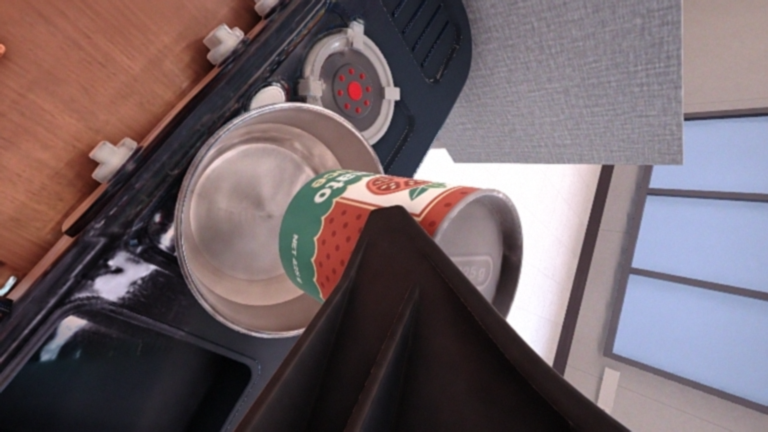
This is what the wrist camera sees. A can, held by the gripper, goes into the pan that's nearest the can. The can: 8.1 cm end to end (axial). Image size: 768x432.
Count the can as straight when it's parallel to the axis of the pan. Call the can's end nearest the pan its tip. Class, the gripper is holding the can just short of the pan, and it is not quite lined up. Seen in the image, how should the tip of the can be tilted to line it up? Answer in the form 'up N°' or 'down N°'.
down 3°
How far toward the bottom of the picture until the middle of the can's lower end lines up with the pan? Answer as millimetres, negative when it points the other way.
-1.6
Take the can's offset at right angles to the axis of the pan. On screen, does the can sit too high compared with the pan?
No
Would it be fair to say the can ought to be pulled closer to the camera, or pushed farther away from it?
pulled
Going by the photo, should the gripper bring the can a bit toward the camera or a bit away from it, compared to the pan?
A bit toward the camera, 11.1 mm.
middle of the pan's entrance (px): x=307, y=222
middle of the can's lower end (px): x=337, y=233
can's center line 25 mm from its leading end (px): x=369, y=245
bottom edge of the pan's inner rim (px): x=277, y=332
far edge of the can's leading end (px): x=381, y=244
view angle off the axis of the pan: 32°
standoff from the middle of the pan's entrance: 12.3 mm
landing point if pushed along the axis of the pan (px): x=324, y=230
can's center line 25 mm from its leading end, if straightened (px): x=370, y=242
